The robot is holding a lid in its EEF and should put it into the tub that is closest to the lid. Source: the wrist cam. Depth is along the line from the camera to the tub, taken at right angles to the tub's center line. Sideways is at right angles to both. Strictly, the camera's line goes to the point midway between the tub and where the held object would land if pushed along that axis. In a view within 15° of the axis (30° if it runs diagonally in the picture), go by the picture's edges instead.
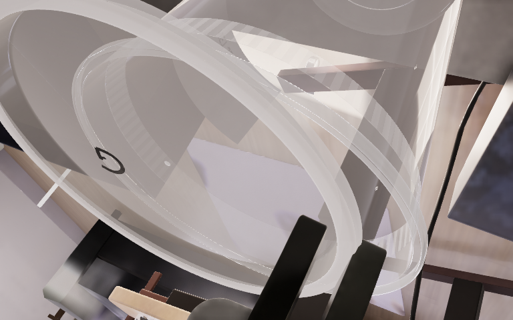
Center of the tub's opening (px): [233, 196]
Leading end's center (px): [168, 162]
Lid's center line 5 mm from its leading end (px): [158, 175]
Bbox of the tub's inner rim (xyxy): [84, 54, 411, 291]
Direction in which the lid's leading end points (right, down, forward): [0.44, -0.72, 0.54]
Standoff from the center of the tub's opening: 6.3 mm
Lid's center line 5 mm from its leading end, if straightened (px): [158, 175]
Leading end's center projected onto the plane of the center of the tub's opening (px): [180, 146]

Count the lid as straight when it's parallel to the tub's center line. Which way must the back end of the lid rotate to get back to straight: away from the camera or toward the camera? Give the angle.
Away from the camera, 3.2°

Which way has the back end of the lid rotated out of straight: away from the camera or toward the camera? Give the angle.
Toward the camera, 3.2°

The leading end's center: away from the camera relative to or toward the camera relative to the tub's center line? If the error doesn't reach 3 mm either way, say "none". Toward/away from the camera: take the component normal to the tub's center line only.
Toward
